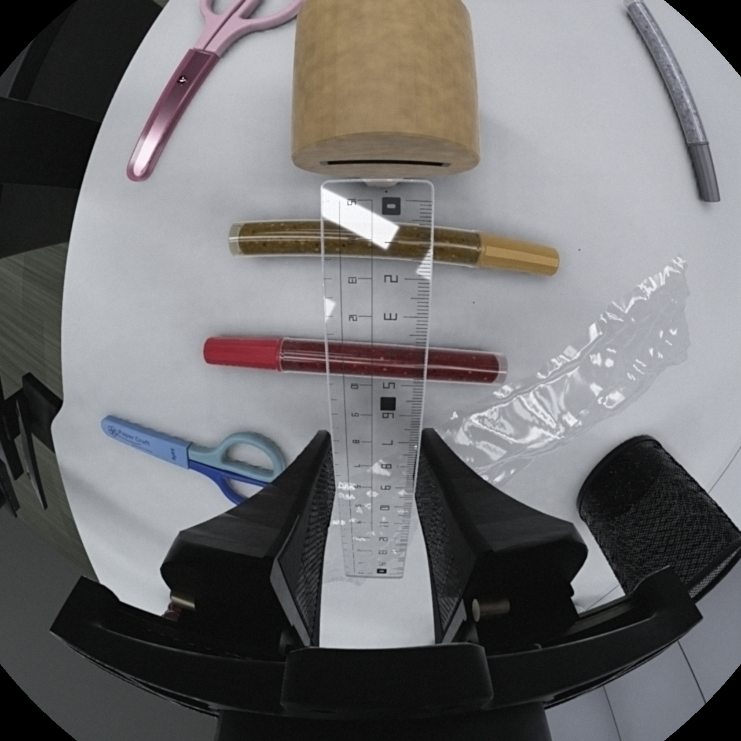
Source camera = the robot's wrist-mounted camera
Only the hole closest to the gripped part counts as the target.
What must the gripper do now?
Roll the gripped part 2.5 degrees clockwise, as seen from its rear end. Move the gripped part 2.2 mm right and 7.2 mm farther from the camera. Then guide it straight in.

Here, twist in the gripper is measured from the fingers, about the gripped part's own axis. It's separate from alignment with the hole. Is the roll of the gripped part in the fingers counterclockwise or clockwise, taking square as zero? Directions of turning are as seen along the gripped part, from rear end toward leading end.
counterclockwise

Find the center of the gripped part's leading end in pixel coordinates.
[377, 179]

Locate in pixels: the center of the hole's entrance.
[385, 161]

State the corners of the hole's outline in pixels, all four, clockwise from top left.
[326, 161], [444, 162], [441, 166], [328, 164]

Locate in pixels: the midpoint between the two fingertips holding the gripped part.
[375, 450]

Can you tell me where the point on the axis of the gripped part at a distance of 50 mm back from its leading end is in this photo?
[376, 366]

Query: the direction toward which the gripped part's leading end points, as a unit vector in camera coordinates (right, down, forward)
[0.00, -0.91, -0.41]

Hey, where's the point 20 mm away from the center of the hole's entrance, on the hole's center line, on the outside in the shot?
[385, 232]

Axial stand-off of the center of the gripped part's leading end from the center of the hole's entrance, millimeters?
6.4 mm

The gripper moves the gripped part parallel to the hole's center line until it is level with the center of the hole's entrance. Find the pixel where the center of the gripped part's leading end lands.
[376, 155]

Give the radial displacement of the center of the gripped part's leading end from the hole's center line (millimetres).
7.5 mm
